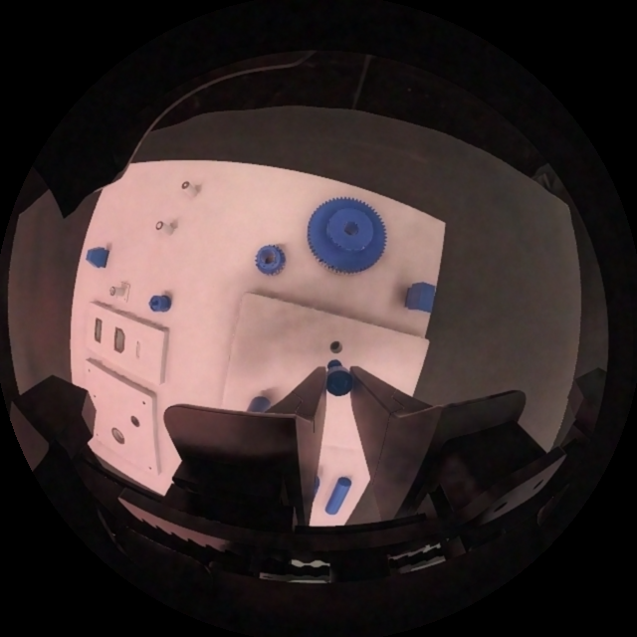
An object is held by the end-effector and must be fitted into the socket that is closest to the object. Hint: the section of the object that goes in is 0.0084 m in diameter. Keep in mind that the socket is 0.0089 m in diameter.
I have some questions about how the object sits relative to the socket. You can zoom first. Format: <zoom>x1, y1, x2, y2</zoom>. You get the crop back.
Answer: <zoom>280, 310, 380, 410</zoom>
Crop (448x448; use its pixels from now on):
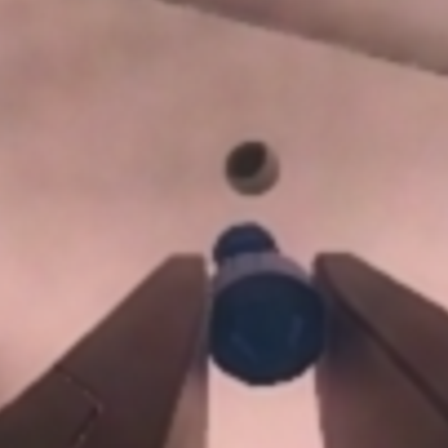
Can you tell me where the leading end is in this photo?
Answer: (244, 252)
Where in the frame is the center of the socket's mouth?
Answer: (252, 169)
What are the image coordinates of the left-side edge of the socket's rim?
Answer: (224, 169)
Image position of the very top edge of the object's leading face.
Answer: (245, 221)
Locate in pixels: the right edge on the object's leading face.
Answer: (277, 251)
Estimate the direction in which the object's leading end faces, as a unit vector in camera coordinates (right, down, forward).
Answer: [-0.01, -0.08, 1.00]
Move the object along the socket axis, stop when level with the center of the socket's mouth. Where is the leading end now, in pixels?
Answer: (214, 196)
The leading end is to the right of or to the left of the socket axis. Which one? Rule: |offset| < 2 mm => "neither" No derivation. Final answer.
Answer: left
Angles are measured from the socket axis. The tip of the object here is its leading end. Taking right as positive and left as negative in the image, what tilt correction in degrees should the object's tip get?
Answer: -3°
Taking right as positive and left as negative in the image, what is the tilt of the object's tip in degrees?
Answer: 3°
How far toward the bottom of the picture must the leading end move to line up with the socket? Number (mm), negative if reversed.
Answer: -4.4
